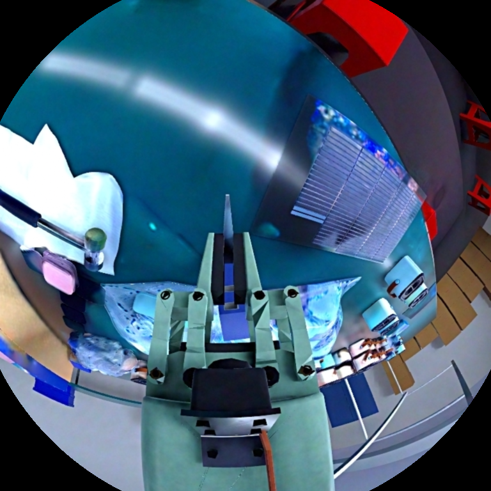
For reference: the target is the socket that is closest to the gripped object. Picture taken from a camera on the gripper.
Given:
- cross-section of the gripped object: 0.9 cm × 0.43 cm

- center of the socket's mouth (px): (228,288)
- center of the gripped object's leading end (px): (229,262)
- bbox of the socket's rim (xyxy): [222, 285, 235, 292]
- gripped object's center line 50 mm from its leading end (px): (227,210)
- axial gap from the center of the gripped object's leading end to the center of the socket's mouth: 3.82 cm
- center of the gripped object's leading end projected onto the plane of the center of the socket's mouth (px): (230,289)
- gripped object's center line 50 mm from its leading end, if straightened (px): (226,209)
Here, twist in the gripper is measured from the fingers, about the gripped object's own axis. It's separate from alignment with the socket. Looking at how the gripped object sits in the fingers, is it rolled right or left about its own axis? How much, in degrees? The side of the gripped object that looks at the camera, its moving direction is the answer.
Can't tell exactly from this view: probably between 28° left and 7° right. A closer look or another angle would help.
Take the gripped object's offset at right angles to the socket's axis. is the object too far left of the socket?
no
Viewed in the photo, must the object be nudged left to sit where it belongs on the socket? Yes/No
Yes
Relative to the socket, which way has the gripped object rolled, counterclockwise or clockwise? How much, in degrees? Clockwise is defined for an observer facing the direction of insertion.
Can't tell exactly from this view: somewhere between 21° clockwise and 14° counterclockwise. A closer look or another angle would help.
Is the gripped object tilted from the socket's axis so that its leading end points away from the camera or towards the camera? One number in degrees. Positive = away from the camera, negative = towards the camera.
0
